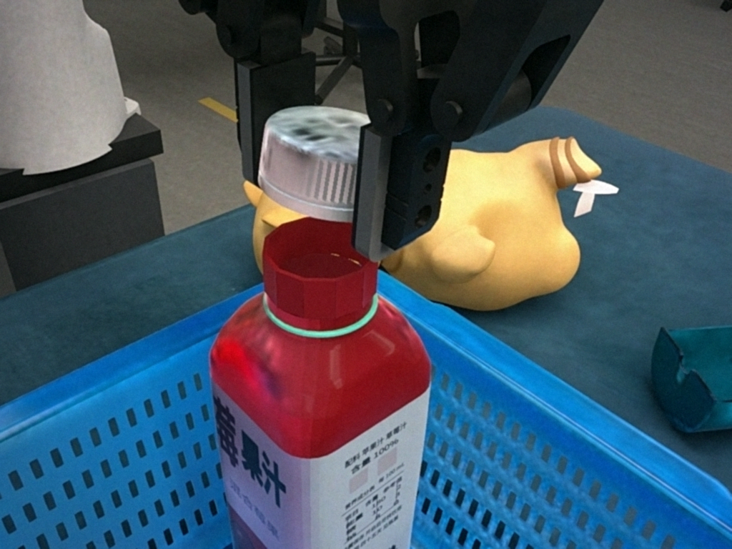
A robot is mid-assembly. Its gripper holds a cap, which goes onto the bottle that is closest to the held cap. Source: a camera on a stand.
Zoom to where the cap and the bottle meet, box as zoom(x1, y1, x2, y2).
zoom(260, 110, 480, 330)
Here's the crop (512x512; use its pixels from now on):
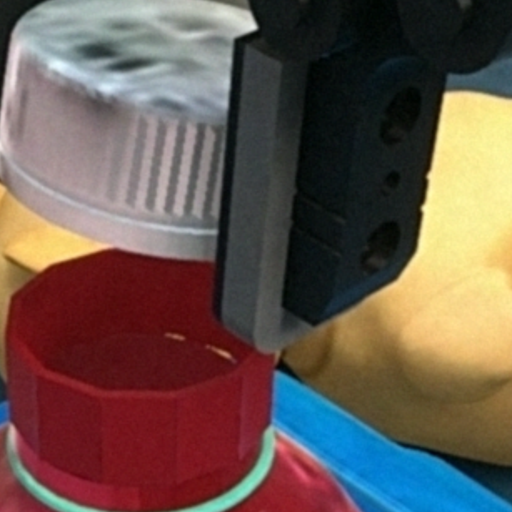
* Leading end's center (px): [163, 180]
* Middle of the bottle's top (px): [141, 318]
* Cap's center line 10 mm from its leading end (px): [176, 102]
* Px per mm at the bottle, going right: 8.0
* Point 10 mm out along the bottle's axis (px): [141, 250]
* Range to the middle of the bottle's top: 21.0 cm
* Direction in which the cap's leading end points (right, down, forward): [-0.17, 0.84, 0.51]
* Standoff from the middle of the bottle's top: 18 mm
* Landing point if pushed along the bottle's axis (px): [162, 307]
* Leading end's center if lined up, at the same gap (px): [141, 189]

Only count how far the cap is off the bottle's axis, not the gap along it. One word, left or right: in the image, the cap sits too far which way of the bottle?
right

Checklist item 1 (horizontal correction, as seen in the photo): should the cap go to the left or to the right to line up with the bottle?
Left

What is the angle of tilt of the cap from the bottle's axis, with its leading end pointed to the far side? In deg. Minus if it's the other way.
-5

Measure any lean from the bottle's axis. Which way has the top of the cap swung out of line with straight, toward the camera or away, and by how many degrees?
Away from the camera, 5°

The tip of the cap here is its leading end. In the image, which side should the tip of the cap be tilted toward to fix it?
Right

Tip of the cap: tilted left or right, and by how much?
Left by 8°

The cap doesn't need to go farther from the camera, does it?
No, it doesn't.

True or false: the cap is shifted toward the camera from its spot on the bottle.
False
